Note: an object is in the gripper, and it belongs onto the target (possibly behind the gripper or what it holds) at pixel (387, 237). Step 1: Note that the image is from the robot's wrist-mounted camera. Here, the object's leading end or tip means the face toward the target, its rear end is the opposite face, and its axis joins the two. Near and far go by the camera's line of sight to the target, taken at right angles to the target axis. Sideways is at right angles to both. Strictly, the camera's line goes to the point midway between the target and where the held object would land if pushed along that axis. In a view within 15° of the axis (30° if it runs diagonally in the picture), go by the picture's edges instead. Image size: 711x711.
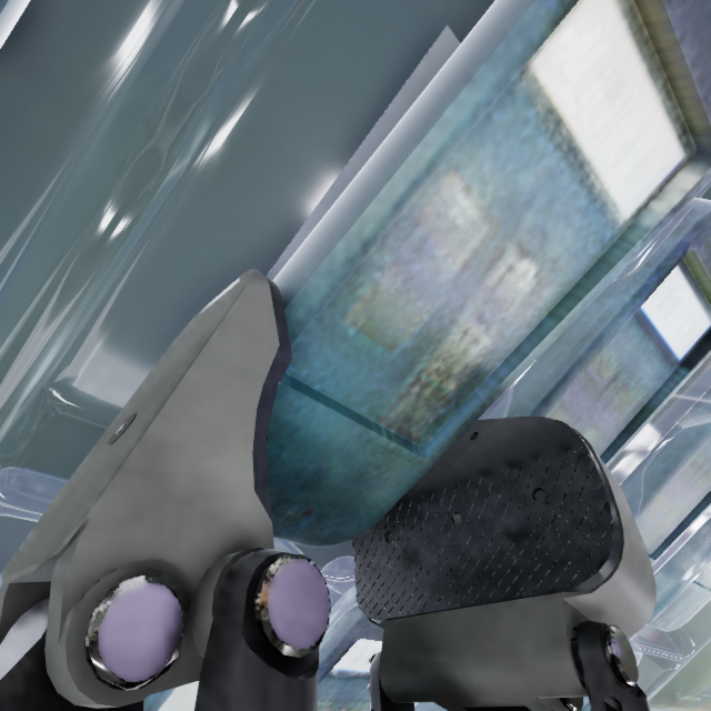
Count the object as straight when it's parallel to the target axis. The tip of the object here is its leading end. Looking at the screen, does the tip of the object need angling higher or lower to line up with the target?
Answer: Lower
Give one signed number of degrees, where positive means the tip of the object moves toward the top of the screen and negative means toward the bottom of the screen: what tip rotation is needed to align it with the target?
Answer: -4
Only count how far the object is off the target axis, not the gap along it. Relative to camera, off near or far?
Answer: Far
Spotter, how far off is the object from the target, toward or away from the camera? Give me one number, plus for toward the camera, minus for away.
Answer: -5.3 mm
